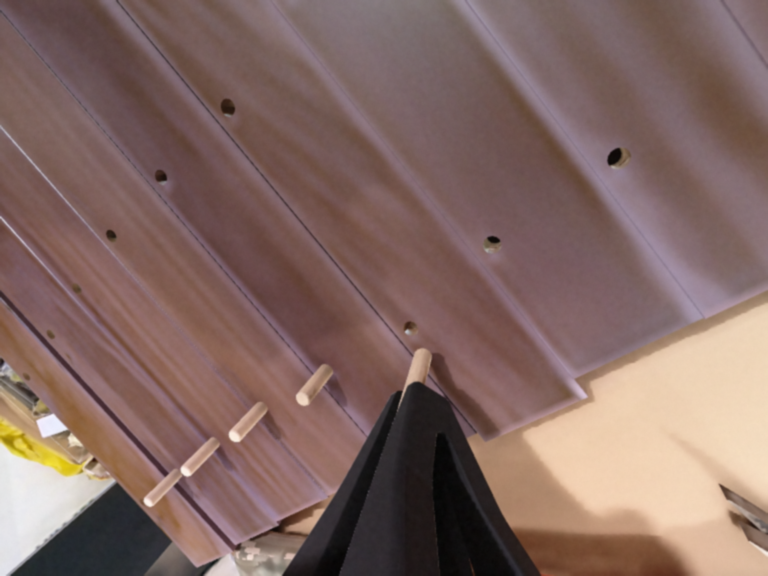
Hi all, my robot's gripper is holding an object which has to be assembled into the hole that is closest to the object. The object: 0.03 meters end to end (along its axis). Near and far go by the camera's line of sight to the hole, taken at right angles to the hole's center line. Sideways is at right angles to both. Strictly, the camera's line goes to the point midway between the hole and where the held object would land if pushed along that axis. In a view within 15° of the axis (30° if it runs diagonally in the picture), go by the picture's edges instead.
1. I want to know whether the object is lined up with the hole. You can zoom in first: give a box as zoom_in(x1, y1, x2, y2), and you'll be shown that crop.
zoom_in(370, 300, 470, 400)
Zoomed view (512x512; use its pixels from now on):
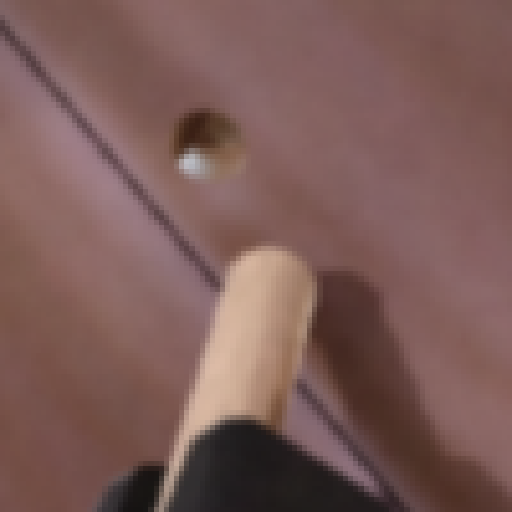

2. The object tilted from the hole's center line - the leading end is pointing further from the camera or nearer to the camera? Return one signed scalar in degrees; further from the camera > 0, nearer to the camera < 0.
-7

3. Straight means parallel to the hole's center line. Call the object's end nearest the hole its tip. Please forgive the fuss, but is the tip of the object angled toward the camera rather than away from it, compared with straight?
Yes

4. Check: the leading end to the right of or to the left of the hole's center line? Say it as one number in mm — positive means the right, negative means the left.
7.7

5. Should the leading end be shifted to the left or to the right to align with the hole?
left

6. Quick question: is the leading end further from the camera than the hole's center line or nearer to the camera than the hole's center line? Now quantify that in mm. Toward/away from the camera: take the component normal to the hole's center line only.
1.4 mm further

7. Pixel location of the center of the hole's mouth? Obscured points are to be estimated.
(208, 146)

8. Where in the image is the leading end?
(274, 276)

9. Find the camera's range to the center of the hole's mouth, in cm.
14.4 cm

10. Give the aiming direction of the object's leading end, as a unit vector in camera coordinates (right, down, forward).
[0.25, -0.49, 0.83]

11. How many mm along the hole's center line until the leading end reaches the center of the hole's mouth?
8.3 mm

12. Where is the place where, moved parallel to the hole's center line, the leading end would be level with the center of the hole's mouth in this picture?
(301, 216)

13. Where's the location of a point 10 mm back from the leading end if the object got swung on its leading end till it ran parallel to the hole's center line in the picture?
(236, 358)

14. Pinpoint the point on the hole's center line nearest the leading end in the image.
(176, 203)

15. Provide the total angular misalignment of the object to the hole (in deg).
9
